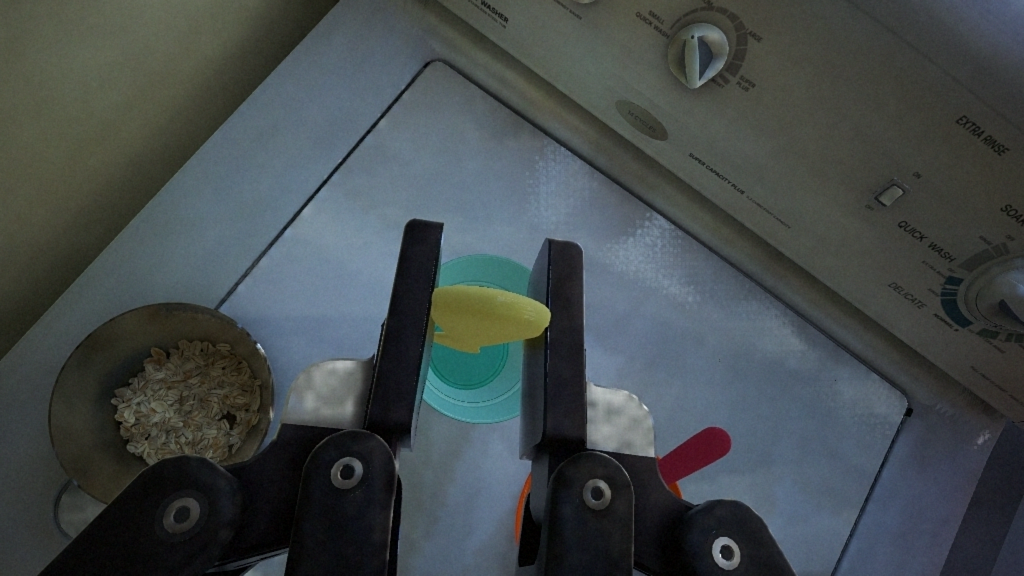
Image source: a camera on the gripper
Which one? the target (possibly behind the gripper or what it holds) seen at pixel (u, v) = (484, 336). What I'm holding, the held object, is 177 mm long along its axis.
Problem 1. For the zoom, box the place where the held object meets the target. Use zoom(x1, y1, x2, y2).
zoom(260, 226, 610, 576)
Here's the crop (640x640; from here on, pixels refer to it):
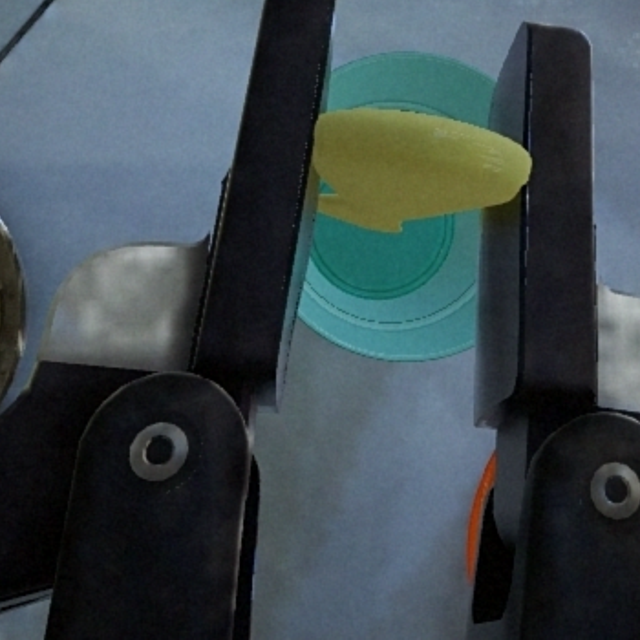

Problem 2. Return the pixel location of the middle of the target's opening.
[410, 202]

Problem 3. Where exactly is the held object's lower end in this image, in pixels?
[378, 229]

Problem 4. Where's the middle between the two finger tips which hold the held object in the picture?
[422, 56]

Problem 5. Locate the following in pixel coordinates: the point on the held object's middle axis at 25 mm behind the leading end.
[382, 225]

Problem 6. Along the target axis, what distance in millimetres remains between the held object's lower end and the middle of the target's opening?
Can't tell exactly when looking along the axis: about 2 to 29 mm. A look from the side would settle it.

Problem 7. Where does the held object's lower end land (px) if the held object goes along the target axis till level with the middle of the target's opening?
[377, 230]

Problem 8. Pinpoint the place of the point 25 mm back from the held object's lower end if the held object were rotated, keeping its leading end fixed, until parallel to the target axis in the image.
[384, 225]

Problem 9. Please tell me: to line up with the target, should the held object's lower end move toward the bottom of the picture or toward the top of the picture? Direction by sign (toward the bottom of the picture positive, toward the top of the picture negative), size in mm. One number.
-7.6

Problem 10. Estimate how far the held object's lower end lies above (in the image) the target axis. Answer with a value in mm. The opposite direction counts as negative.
-7.6

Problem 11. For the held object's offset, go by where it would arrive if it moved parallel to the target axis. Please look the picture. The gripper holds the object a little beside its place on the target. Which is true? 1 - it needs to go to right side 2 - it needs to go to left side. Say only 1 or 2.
1

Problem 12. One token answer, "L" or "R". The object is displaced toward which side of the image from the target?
L

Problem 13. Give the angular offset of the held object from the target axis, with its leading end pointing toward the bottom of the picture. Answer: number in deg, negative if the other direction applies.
0

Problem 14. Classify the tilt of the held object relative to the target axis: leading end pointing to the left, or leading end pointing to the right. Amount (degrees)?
right, 1 degree

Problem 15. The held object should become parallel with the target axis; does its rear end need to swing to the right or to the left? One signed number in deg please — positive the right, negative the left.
1
